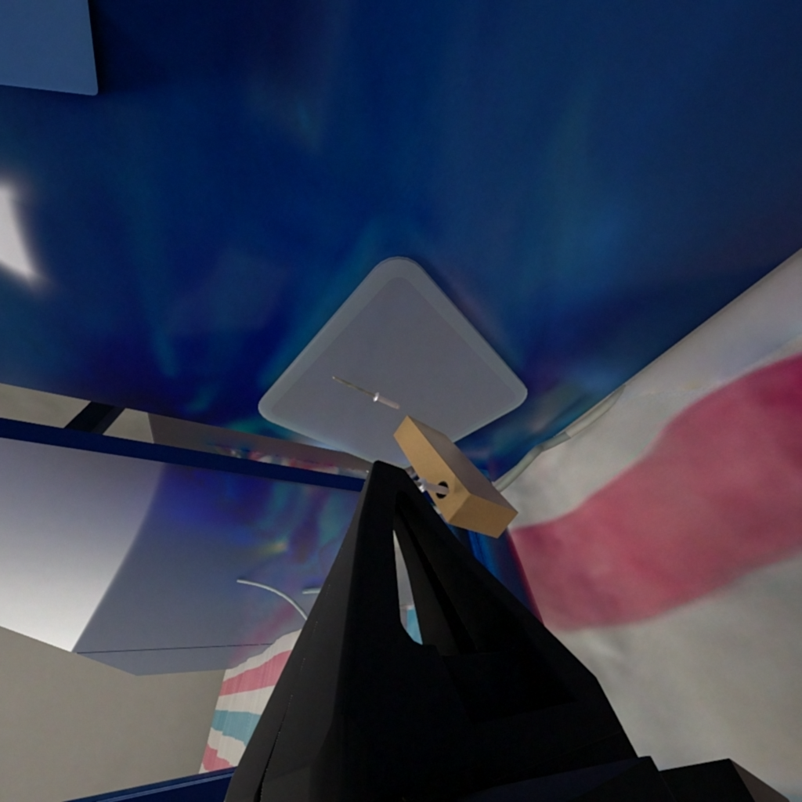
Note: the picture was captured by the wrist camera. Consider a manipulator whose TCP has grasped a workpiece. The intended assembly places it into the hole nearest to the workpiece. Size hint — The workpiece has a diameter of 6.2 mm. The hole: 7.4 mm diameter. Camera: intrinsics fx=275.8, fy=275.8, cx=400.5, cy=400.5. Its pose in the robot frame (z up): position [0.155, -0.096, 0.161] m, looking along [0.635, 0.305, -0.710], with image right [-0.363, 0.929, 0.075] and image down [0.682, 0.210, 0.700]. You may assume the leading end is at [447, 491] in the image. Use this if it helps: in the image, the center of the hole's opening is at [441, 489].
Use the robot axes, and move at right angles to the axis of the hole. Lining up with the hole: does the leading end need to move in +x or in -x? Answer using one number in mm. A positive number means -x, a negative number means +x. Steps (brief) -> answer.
Move down in the image ≈ 0.3 mm, along [0.59, -0.20, 0.78]
Move away from the camera ≈ 7.4 mm, along [0.74, -0.25, -0.62]
x: 0.3 × 0.59 + 7.4 × 0.74 = 5.7 mm
Final answer: -5.7

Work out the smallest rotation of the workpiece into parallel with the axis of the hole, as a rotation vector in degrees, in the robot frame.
[6, -2, 1]

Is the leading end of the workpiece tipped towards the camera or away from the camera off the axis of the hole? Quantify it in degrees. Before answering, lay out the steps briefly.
If it were straight, the workpiece would be seen about 44° from end-on
It's seen about 40° from end-on
Its tail end leans 44 - 40 = 4° towards the camera, so its leading end points away from the camera
Final answer: 4° away

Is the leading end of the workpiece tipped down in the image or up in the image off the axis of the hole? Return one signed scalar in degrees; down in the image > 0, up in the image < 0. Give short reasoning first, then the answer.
Leading end at [447, 491]
30 mm back along its center line: [400, 479]
If it were straight, that would be at [398, 472]
The difference has a component of 5.6 px down in the image
At about 2.53 px/mm, that's 5.6 / 2.53 = 2.2 mm
Its tail end leans asin(2.2 / 30) = 4° that way, so its leading end points up in the image
Final answer: -4

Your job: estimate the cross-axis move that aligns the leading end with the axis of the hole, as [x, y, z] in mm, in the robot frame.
[5.6, -1.9, -4.4]

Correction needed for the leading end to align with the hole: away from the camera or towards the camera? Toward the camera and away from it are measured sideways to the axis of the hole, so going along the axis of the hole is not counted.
away

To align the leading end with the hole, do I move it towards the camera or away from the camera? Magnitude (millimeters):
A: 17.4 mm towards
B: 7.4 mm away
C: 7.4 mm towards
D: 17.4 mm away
B

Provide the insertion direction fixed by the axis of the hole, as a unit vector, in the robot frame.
[0.32, 0.95, 0.00]
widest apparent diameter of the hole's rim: 15 px
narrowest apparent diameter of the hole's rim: 10 px
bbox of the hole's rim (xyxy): [436, 482, 447, 497]
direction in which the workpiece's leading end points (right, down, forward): [0.74, 0.35, 0.57]
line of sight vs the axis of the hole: 46°

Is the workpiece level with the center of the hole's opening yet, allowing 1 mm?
no
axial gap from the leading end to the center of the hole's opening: 3.2 mm
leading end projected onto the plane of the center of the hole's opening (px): [452, 493]
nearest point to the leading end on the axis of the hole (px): [437, 488]
